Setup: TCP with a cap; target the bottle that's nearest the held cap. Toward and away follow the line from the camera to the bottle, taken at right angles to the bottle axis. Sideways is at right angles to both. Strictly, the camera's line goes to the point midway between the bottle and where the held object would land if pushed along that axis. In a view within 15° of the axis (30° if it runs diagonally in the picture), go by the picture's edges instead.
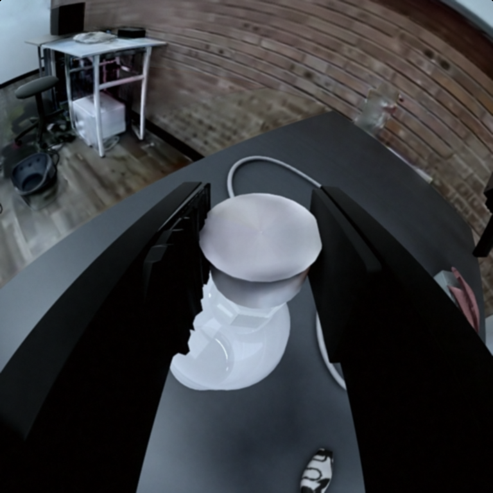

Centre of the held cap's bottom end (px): (258, 266)
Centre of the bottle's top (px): (254, 281)
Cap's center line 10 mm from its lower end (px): (260, 245)
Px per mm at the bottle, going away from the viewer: 2.5
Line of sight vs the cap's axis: 38°
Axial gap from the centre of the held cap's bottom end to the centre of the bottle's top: 5.7 mm
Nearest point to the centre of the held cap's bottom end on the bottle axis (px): (260, 274)
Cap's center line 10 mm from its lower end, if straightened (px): (269, 249)
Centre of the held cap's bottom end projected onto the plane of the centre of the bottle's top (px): (253, 274)
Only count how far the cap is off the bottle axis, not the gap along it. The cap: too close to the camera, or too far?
Too far
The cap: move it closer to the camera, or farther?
Closer
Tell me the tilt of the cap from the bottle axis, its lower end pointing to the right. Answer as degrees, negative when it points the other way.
17
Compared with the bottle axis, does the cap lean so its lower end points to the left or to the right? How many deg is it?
17° right
